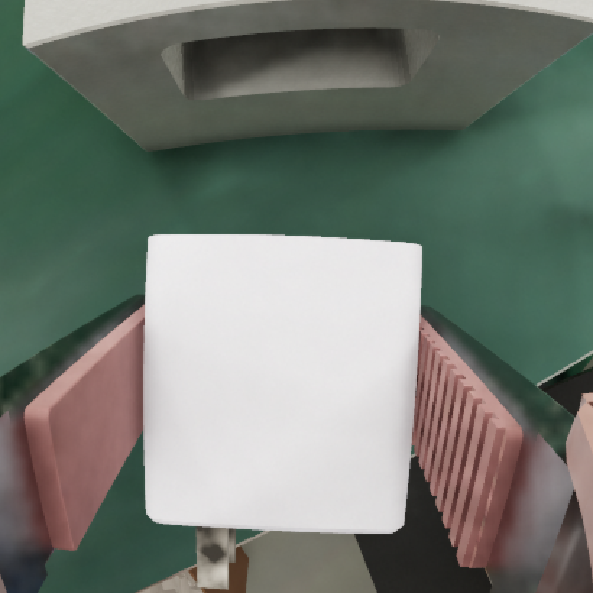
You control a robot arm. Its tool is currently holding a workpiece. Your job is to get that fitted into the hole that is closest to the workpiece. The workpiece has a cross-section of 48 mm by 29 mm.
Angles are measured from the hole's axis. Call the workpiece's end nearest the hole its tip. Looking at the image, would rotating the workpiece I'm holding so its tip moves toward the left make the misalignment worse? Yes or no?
No
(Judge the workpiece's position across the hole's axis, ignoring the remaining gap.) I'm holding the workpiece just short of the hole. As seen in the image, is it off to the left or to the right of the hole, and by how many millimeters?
To the left, 6.2 mm
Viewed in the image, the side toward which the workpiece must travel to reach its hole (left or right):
Right
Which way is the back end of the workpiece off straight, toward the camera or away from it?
Toward the camera, by 5.8°.
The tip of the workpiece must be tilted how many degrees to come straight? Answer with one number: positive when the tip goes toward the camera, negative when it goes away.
+5.8°
